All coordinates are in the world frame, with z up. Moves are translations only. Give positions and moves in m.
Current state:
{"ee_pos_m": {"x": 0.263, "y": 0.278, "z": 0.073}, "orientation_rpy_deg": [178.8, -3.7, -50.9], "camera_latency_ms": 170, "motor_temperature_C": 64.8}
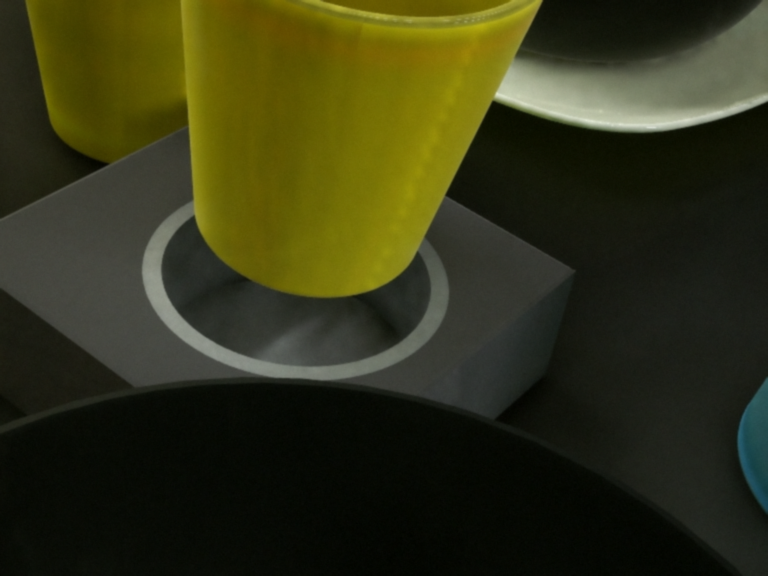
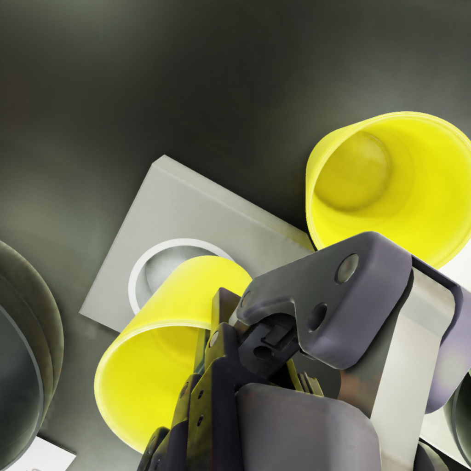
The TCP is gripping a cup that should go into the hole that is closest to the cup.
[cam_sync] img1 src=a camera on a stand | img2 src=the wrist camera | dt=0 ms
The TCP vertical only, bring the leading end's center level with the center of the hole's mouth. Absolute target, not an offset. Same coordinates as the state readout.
{"x": 0.263, "y": 0.278, "z": 0.069}
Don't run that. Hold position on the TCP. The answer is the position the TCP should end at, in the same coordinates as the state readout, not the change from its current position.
{"x": 0.263, "y": 0.278, "z": 0.073}
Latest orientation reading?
[178.8, -3.7, -50.9]
